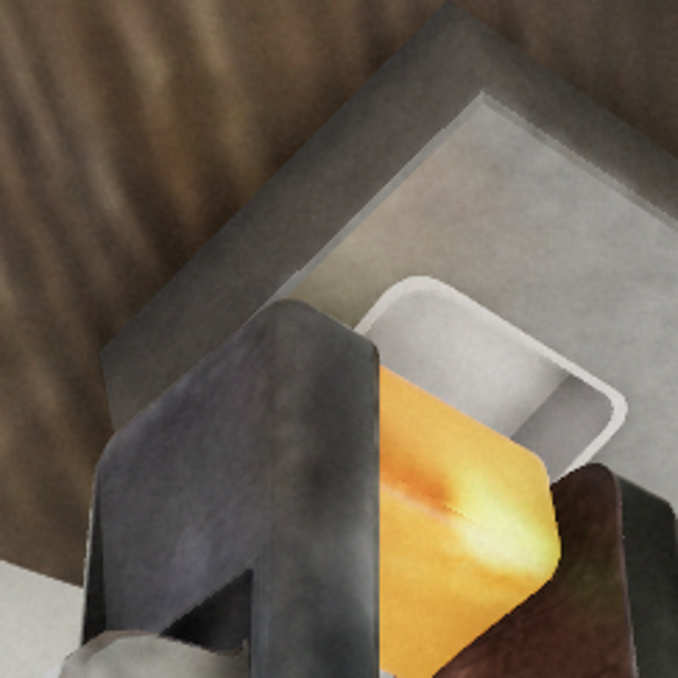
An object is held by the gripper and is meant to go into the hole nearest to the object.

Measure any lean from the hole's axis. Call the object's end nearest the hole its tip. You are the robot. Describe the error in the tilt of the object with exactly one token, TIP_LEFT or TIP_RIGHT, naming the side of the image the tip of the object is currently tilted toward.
TIP_RIGHT
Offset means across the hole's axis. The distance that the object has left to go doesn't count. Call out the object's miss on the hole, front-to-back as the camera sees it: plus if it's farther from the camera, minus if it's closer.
-6.8 mm
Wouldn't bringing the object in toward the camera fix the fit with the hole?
No
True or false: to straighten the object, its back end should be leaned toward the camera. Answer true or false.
true
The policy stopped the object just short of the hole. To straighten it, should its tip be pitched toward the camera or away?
Its tip should be pitched away from the camera.
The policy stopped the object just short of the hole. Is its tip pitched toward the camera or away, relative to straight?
Its tip is pitched toward the camera.
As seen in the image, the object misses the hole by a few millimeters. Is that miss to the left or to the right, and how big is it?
To the left, 5.8 mm
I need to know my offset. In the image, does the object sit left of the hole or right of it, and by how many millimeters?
Left of it, 5.8 mm
